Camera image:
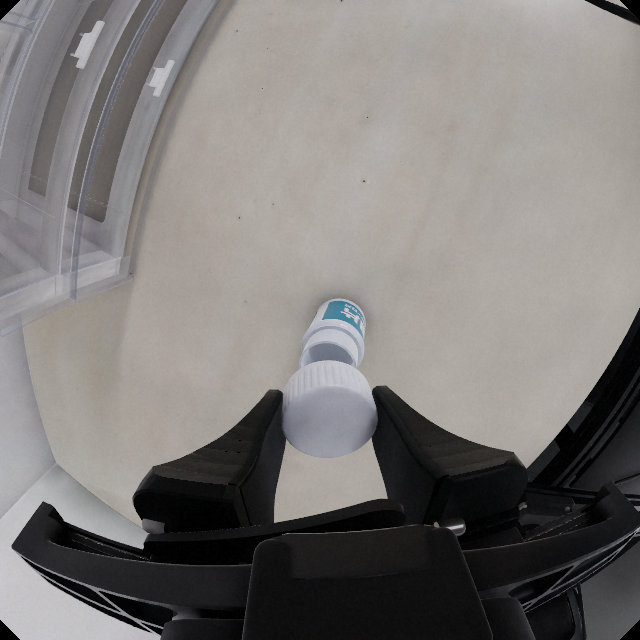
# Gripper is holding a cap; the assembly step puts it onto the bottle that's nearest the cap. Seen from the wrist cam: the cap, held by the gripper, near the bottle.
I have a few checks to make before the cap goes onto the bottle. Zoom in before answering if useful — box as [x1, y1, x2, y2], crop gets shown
[260, 300, 430, 470]
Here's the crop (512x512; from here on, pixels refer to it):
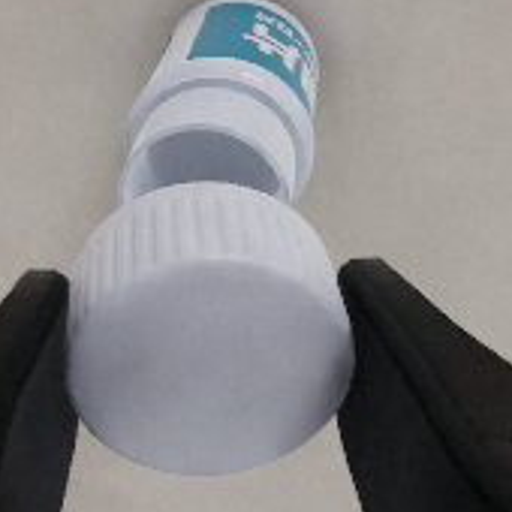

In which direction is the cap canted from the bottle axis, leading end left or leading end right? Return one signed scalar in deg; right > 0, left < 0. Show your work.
Leading end at (201, 295)
10 mm back along its center line: (206, 339)
If it were straight, that would be at (190, 339)
The difference has a component of 15.4 px right
At about 7.88 px/mm, that's 15.4 / 7.88 = 2.0 mm
Its rear end leans asin(2.0 / 10) = 12° that way, so its leading end points left
Answer: -12

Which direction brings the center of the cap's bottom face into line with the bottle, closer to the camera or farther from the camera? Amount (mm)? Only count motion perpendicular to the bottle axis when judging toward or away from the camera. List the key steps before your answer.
Leading end at (201, 295), bottle at (203, 203)
Gap along the axis ≈ 37.4 mm
Pushed straight on, it lands at (231, 171)
Its miss has a component of 37.6 px closer to the camera
Scale that way ≈ 5.02 px/mm
Offset = 37.6 / 5.02 = 7.5 mm
Answer: Farther, 7.5 mm

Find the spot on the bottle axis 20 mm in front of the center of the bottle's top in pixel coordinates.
(186, 264)

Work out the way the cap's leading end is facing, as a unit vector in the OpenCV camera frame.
[-0.05, -0.34, 0.94]
